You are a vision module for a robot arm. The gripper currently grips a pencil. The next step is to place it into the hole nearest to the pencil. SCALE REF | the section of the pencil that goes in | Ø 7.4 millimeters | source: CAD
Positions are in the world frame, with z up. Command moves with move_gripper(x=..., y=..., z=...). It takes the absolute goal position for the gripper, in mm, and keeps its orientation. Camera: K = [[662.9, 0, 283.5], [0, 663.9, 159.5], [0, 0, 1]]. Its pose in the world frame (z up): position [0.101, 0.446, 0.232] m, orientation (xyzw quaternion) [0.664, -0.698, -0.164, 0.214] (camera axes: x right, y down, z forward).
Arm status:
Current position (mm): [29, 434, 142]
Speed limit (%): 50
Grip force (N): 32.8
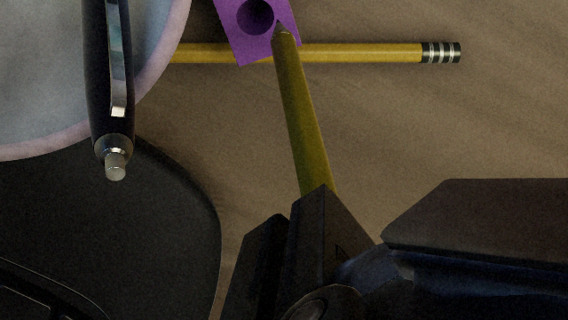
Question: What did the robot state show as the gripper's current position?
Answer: [29, 434, 142]
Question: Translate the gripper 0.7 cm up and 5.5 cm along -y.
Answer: move_gripper(x=29, y=379, z=149)
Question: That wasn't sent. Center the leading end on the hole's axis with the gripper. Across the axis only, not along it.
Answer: move_gripper(x=28, y=441, z=142)
